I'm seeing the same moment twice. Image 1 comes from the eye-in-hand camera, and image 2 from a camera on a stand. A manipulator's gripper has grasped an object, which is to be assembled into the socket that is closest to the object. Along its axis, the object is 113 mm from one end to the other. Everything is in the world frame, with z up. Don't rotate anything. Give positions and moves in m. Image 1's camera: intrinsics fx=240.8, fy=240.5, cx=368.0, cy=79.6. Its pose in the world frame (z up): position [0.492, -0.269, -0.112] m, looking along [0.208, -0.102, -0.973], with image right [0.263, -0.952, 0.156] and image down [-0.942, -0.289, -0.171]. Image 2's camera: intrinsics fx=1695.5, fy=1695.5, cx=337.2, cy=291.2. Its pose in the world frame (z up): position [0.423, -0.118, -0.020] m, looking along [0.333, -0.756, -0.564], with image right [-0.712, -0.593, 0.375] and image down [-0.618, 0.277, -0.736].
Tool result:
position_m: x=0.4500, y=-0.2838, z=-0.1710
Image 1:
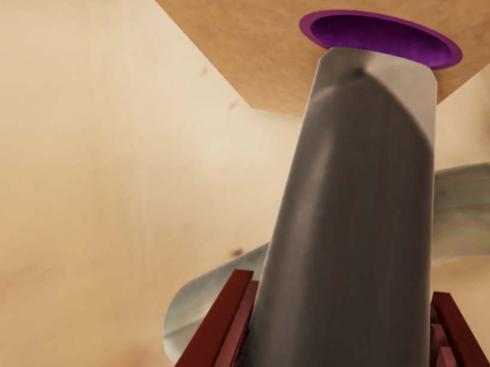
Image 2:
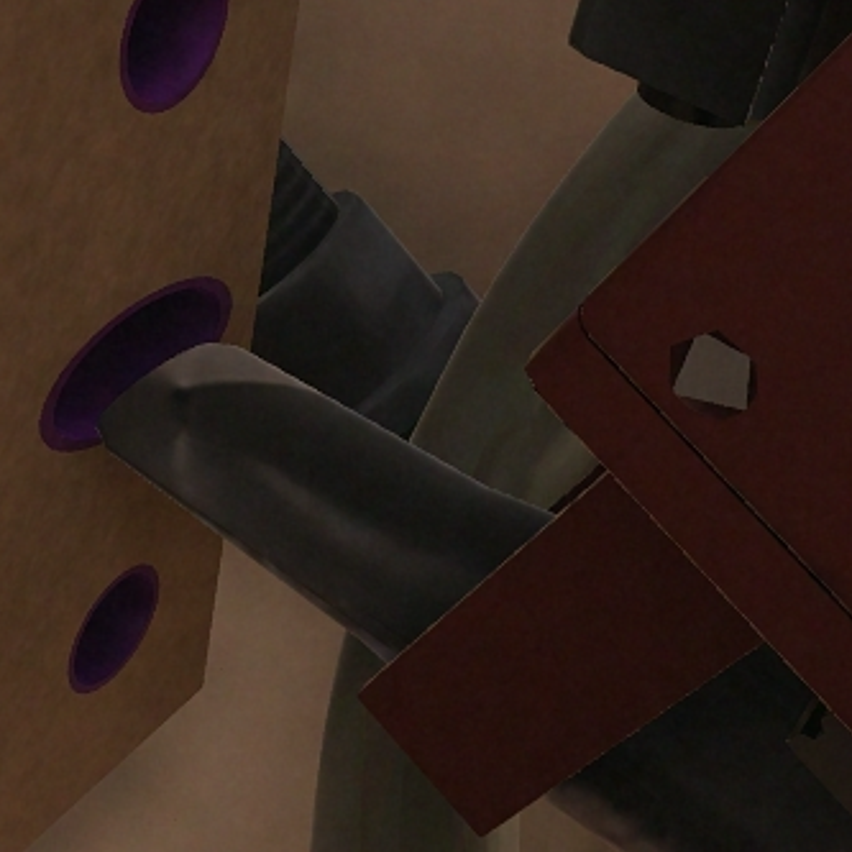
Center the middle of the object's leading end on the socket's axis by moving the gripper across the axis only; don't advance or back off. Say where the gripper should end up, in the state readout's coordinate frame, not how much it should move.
x=0.4507, y=-0.2829, z=-0.1682
